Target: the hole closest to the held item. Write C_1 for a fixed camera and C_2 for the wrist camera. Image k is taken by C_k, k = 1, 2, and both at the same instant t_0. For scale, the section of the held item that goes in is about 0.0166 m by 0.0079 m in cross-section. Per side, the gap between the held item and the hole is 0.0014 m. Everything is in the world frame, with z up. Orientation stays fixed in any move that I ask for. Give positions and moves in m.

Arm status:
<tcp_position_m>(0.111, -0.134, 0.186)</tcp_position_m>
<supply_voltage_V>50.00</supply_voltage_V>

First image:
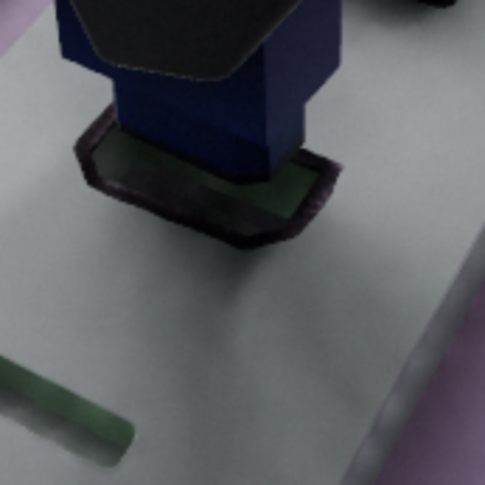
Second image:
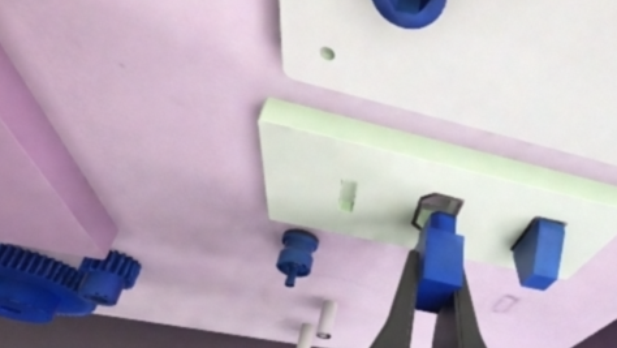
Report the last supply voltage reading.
50.00 V

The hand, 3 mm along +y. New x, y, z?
(0.111, -0.131, 0.186)
